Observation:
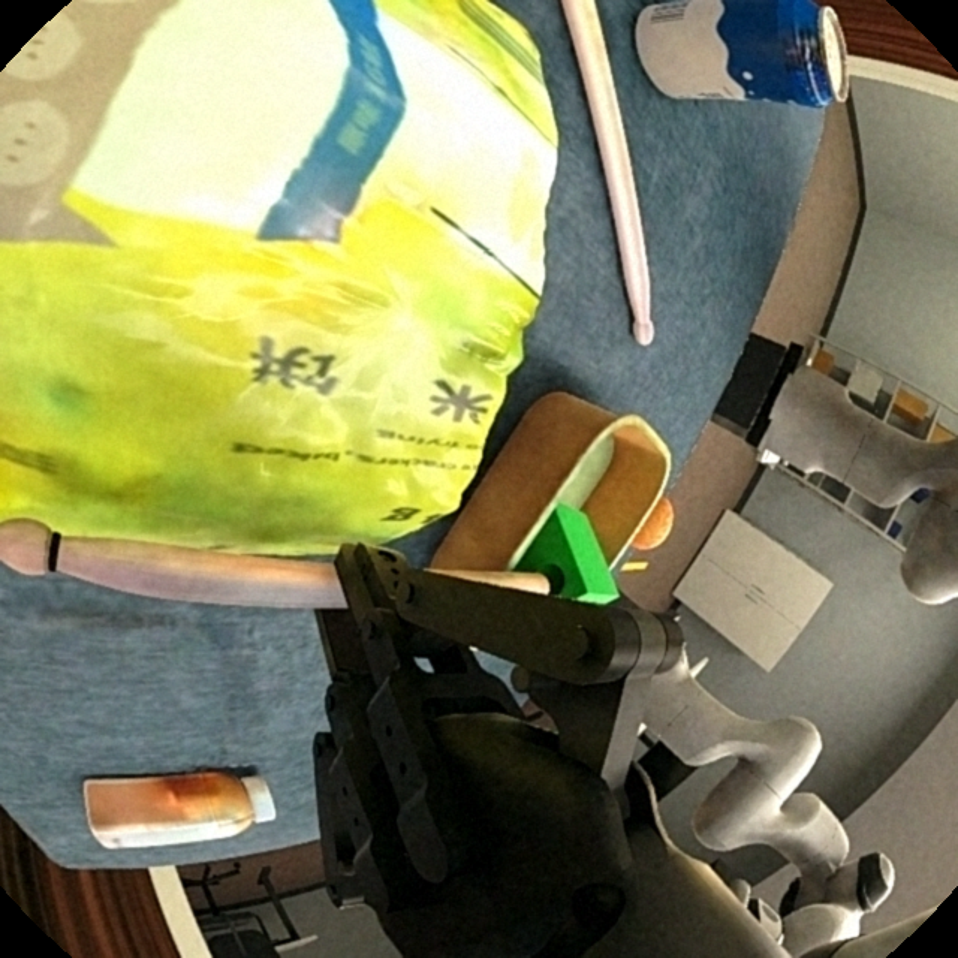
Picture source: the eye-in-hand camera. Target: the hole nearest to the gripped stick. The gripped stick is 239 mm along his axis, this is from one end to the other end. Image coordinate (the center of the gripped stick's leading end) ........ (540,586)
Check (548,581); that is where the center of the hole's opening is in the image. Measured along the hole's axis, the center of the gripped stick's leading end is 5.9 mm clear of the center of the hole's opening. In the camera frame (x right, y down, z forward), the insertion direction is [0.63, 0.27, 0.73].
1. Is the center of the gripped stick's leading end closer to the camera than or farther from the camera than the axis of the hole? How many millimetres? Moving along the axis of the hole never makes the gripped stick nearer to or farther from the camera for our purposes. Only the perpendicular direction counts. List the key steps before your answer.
Leading end at (540,586), hole at (548,581)
Gap along the axis ≈ 5.9 mm
Pushed straight in, it lands at (545,587)
Its miss has a component of 1.7 px farther from the camera
Scale that way ≈ 1.51 px/mm
Offset = 1.7 / 1.51 = 1.1 mm
=> 1.1 mm farther
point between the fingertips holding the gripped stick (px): (357,591)
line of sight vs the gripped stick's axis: 32 deg
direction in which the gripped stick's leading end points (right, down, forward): [0.64, 0.19, 0.74]
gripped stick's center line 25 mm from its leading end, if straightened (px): (515,583)
